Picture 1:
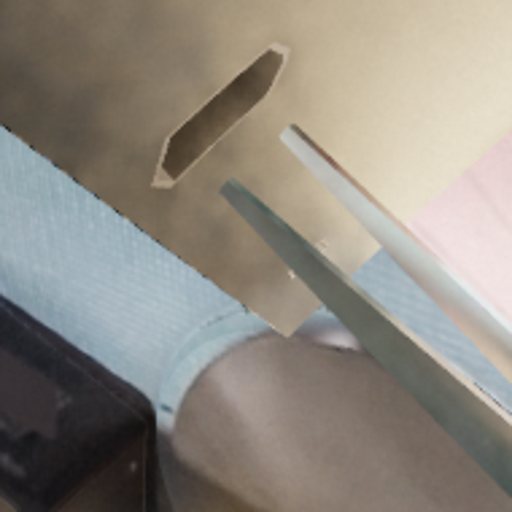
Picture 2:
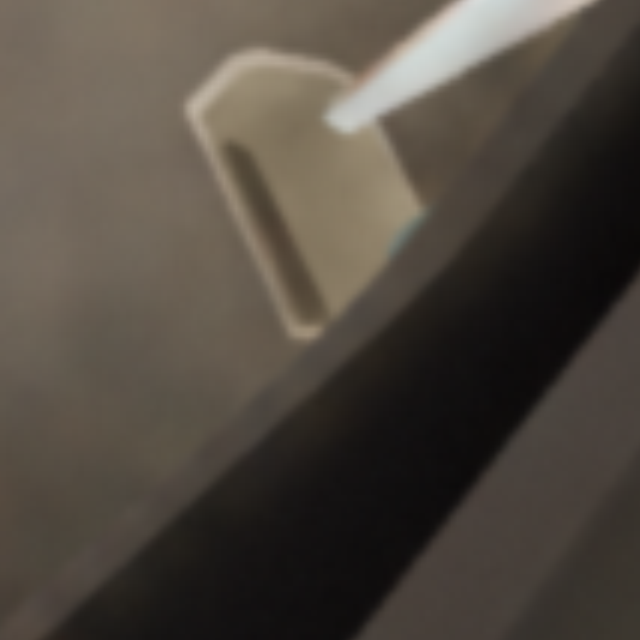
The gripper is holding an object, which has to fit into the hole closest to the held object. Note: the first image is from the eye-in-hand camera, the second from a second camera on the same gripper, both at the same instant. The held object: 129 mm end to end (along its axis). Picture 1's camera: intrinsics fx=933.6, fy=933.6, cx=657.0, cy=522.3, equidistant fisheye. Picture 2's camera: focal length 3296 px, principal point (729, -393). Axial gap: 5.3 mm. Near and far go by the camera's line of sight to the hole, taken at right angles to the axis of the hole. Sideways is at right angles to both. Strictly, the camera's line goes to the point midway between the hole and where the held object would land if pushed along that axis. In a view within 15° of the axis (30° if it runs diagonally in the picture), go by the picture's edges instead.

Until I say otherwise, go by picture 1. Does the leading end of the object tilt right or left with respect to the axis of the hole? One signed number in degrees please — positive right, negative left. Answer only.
-2
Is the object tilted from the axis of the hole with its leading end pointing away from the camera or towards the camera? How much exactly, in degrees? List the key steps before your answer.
If it were straight, the object would be seen about 70° from end-on
It's seen about 73° from end-on
Its tail end leans 73 - 70 = 3° away from the camera, so its leading end points towards the camera
Final answer: towards, 3°
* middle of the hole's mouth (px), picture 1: (218, 116)
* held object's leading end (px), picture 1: (254, 155)
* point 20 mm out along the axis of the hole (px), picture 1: (363, 264)
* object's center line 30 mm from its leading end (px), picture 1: (489, 379)
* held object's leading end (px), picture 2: (369, 184)
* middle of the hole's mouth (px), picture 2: (324, 204)
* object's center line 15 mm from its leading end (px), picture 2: (495, 102)
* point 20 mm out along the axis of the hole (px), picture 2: (478, 123)
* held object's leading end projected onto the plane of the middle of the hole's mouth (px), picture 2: (331, 204)
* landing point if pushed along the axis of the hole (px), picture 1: (218, 118)
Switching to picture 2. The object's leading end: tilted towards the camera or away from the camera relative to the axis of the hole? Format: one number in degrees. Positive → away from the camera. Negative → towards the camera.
-3
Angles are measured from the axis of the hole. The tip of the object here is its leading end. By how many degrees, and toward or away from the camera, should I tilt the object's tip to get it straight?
3 degrees, away from the camera.
